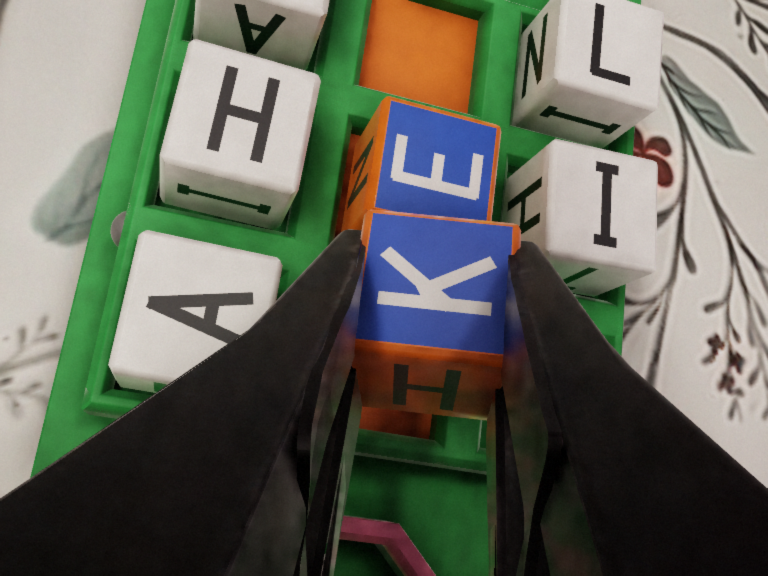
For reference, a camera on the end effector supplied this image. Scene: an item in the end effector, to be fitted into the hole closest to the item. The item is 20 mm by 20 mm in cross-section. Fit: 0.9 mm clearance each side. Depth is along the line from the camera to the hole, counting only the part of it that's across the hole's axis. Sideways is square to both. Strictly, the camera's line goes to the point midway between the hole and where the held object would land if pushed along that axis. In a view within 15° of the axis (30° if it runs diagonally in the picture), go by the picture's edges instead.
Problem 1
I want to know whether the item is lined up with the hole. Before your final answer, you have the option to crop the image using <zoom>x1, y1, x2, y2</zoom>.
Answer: <zoom>250, 176, 650, 576</zoom>
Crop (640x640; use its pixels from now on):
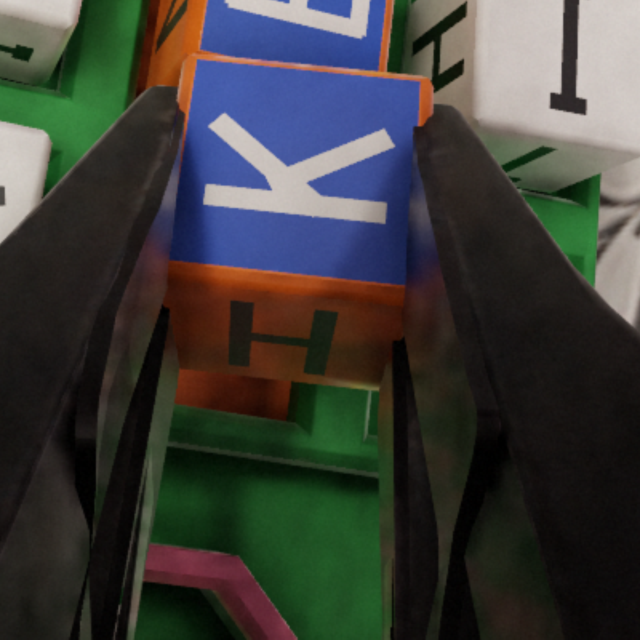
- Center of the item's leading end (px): (285, 277)
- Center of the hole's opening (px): (213, 298)
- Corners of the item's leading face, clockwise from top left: (187, 168), (402, 190), (391, 396), (158, 370)
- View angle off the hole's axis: 17°
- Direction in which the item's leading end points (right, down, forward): [0.00, 0.48, 0.88]
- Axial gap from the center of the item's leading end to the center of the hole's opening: 17 mm
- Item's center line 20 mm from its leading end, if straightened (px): (370, 238)
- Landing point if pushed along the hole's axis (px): (233, 300)
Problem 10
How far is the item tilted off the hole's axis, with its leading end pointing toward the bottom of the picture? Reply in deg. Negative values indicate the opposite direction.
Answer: 21
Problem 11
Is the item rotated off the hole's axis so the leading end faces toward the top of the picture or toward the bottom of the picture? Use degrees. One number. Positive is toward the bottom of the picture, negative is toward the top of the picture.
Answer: 21
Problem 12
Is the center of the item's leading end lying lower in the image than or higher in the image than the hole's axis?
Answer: Lower
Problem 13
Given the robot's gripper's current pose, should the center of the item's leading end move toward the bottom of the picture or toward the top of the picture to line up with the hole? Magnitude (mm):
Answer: Up, 1 mm
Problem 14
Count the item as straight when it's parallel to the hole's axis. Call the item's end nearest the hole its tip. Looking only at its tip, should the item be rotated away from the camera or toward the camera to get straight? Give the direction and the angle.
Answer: Toward the camera, 7°
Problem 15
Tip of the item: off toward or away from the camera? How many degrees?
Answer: Away, 7°
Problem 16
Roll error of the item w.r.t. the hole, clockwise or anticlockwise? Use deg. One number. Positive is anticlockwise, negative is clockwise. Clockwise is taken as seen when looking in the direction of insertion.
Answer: -1
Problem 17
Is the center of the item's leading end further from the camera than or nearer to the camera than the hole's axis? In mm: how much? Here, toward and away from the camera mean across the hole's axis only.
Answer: Further, 2 mm
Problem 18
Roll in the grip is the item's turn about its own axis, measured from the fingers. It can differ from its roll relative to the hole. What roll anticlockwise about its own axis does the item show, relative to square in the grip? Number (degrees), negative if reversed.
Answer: -1
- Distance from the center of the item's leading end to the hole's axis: 2 mm
